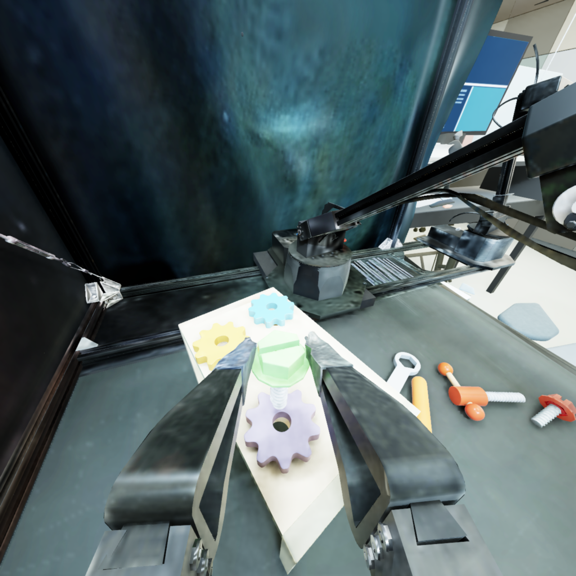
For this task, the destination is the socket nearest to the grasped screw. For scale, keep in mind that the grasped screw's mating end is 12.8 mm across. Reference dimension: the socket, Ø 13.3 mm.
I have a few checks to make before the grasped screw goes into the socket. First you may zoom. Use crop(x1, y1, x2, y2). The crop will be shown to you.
crop(210, 360, 320, 470)
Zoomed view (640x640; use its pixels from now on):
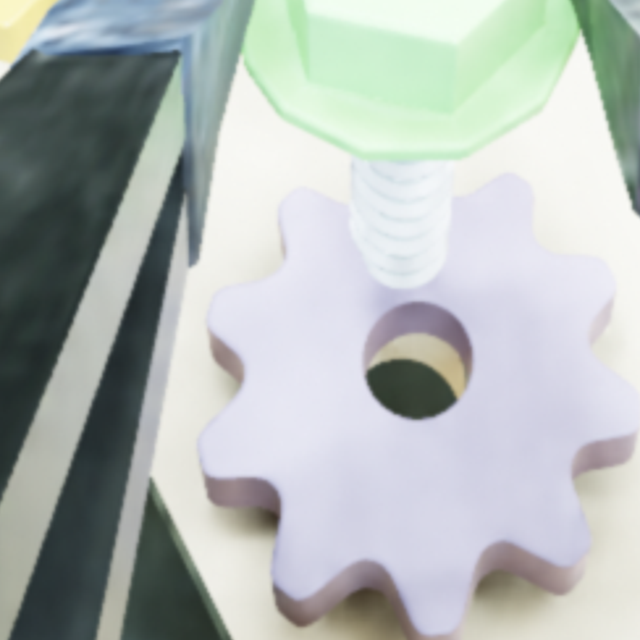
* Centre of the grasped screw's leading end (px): [403, 244]
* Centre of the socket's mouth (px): [417, 358]
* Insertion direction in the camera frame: [-0.02, 0.82, 0.58]
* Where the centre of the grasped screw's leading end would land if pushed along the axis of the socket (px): [403, 282]
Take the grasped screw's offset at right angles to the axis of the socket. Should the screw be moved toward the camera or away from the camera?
toward the camera
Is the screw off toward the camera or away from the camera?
away from the camera
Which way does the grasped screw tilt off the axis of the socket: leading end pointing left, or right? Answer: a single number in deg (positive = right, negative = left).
-1
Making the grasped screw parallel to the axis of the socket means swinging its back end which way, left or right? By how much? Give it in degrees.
1° left
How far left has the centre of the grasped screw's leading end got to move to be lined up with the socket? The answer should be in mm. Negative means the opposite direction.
-1.9
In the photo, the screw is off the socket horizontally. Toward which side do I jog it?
The right side
